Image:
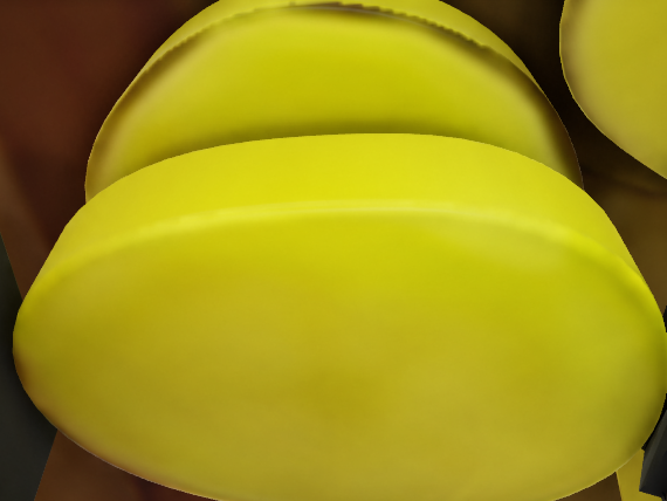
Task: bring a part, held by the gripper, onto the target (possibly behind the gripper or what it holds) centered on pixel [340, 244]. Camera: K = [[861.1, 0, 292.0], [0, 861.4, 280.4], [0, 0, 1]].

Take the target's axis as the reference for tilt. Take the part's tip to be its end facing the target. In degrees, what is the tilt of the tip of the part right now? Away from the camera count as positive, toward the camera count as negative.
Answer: -4°
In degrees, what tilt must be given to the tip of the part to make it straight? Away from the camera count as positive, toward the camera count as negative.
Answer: +4°
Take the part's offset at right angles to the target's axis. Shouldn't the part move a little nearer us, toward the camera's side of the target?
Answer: No
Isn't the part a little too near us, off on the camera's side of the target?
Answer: Yes
